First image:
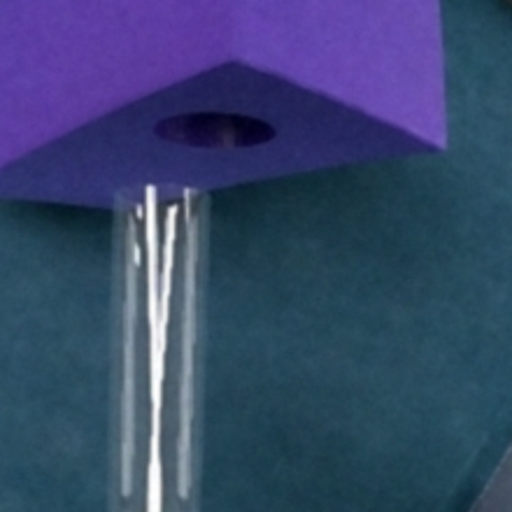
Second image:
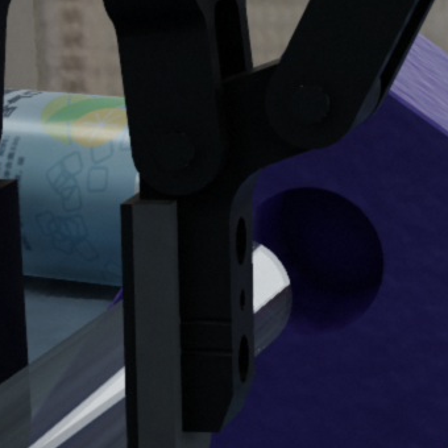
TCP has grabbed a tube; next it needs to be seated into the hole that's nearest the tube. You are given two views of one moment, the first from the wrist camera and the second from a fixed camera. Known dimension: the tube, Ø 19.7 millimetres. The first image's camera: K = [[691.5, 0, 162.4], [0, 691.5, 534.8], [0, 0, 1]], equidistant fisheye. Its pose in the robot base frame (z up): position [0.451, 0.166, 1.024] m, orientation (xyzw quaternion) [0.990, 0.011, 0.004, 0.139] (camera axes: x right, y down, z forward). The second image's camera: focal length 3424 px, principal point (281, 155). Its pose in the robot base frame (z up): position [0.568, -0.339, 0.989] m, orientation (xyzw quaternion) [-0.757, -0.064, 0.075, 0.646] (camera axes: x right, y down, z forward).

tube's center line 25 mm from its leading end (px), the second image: (199, 322)
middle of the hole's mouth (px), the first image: (214, 131)

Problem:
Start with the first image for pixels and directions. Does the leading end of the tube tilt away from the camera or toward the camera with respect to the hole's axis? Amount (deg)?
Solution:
2 degrees away

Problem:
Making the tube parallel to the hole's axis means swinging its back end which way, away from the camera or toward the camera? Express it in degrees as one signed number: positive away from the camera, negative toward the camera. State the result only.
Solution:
2

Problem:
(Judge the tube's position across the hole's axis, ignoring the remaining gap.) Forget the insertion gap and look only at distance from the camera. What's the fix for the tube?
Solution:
Move it toward the camera.
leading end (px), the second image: (233, 295)
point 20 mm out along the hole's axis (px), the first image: (212, 224)
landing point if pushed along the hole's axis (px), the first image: (163, 134)
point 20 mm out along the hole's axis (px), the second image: (286, 285)
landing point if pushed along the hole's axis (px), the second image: (250, 279)
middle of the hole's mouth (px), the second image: (309, 261)
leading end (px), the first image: (162, 194)
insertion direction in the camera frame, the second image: [0.19, -0.16, 0.97]
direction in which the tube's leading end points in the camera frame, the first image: [0.03, -0.97, -0.25]
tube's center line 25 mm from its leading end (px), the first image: (158, 312)
